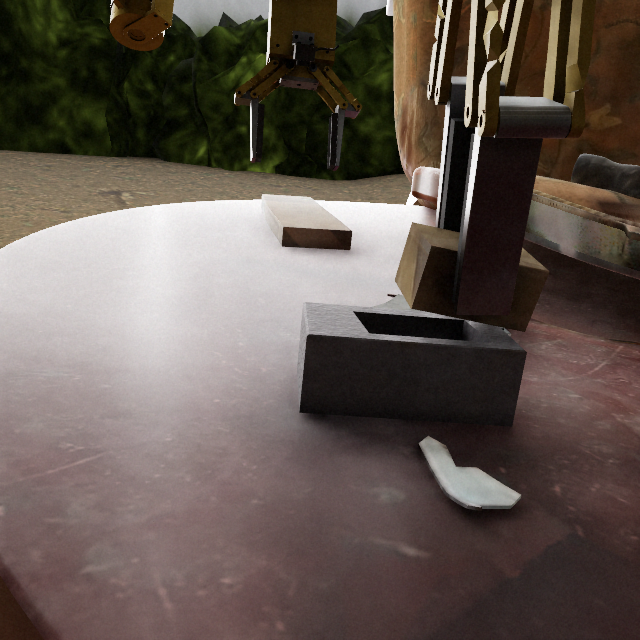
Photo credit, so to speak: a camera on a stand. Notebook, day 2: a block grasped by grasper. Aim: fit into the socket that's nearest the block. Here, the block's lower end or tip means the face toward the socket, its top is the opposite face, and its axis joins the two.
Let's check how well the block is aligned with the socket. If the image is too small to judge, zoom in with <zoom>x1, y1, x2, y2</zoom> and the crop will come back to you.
<zoom>270, 160, 640, 530</zoom>
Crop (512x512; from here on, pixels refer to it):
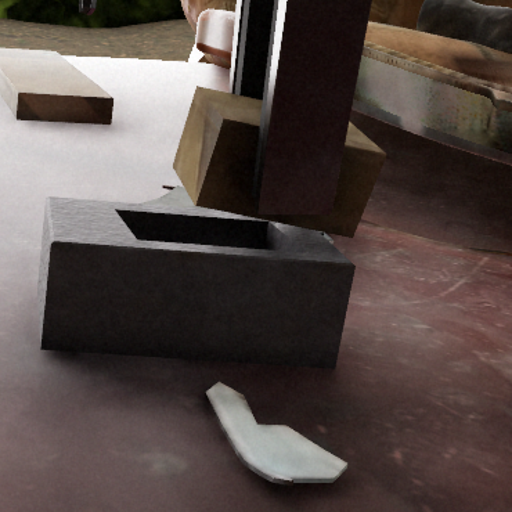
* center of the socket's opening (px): (207,230)
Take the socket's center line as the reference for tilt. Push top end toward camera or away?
away
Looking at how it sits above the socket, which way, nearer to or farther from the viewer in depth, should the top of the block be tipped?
Away from the viewer
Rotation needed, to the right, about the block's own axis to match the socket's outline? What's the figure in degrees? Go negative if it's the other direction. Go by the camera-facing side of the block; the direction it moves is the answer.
1
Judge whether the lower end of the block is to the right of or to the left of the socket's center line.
right
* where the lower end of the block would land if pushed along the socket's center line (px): (254,227)
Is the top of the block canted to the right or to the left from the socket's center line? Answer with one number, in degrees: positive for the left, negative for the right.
-9
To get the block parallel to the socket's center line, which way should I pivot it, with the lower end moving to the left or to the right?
right
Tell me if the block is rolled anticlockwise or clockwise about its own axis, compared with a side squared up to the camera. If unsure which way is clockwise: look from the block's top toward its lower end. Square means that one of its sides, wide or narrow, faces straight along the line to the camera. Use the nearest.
anticlockwise
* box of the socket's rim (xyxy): [114, 209, 309, 253]
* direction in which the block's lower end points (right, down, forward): [-0.23, 0.88, 0.42]
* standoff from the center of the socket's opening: 9 mm
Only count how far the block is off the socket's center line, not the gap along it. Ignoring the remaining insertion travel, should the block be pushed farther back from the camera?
No.
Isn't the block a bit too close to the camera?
No
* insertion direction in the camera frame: [-0.10, 0.95, 0.28]
